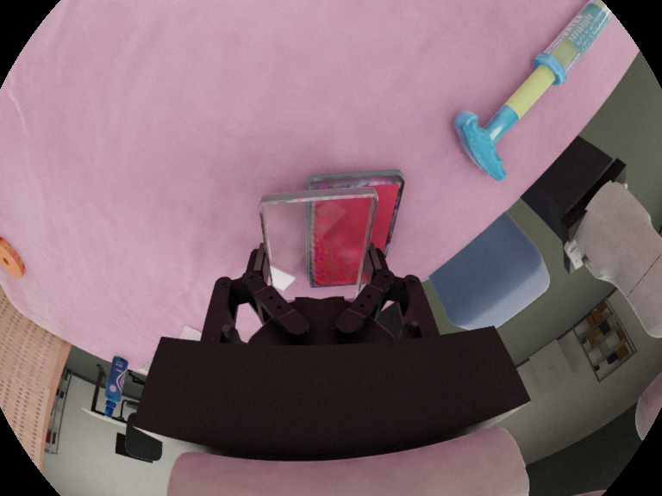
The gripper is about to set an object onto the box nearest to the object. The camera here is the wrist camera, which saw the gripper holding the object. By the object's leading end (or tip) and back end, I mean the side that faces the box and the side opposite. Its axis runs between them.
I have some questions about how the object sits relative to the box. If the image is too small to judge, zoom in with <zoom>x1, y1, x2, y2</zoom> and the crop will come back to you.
<zoom>180, 140, 470, 430</zoom>
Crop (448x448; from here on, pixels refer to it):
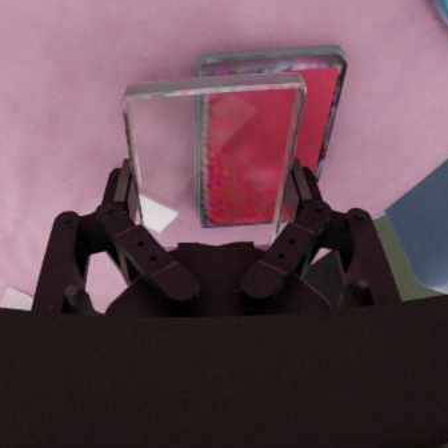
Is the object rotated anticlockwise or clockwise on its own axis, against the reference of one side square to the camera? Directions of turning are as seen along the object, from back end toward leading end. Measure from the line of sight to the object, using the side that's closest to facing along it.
clockwise
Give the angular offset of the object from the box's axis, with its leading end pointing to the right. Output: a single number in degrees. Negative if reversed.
3
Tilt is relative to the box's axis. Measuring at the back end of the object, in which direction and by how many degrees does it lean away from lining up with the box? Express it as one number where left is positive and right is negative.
+3°
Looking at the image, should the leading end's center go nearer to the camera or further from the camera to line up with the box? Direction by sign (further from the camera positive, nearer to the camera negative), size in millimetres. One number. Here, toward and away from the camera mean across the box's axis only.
8.7
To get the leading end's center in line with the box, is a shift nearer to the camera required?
no
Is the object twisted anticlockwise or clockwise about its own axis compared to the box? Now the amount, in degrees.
0°
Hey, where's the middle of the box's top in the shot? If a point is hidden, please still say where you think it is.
[264, 158]
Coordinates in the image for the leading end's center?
[210, 177]
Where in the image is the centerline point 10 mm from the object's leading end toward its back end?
[210, 191]
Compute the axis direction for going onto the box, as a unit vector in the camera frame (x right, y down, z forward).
[-0.13, -0.68, 0.72]
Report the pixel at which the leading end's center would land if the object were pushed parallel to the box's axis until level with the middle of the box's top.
[208, 158]
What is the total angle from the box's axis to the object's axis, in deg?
3°
